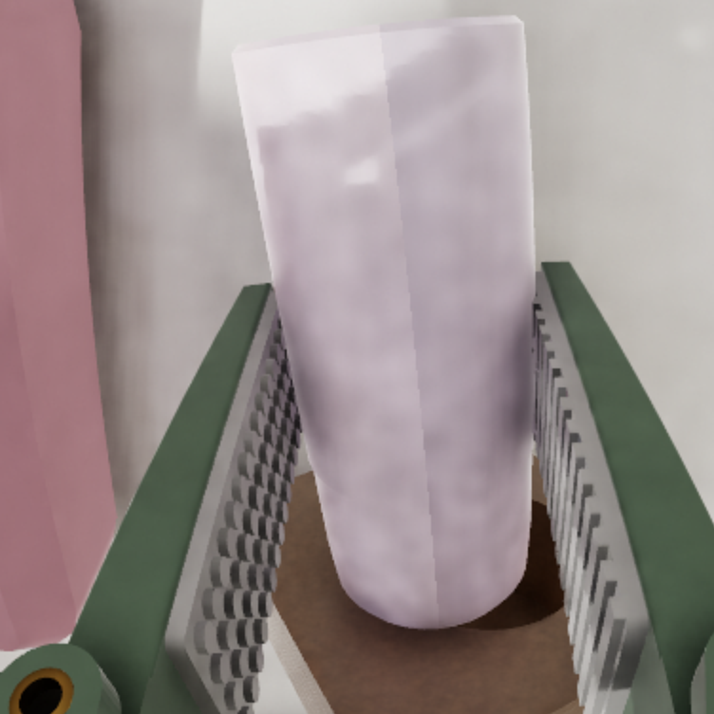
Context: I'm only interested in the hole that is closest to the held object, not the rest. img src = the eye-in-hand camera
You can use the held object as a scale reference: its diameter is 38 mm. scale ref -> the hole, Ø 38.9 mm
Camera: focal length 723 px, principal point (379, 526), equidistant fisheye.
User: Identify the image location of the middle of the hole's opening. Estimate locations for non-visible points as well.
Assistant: (489, 554)
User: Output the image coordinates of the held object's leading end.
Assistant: (432, 567)
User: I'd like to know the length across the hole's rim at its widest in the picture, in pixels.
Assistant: 195
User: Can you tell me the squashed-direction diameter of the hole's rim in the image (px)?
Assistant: 137
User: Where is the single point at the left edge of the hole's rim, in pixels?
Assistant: (392, 557)
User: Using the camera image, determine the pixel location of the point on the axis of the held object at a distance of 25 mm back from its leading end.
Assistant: (422, 460)
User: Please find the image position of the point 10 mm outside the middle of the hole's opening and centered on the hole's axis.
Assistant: (490, 516)
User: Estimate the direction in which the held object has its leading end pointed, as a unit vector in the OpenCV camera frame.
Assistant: [0.11, 0.77, 0.63]
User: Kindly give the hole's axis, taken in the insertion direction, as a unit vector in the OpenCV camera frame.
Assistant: [0.10, 0.75, 0.66]
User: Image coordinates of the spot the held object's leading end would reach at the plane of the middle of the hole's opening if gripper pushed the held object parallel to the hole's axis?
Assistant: (432, 573)
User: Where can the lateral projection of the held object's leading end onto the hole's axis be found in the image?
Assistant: (489, 548)
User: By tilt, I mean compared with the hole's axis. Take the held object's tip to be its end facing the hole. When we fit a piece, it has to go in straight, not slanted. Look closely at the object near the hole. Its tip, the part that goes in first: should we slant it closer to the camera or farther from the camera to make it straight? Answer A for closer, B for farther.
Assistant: B
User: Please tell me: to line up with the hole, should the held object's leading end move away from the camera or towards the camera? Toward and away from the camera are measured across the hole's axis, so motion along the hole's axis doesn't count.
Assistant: away
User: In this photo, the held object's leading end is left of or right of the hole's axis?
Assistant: left
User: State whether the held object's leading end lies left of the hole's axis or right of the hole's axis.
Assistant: left
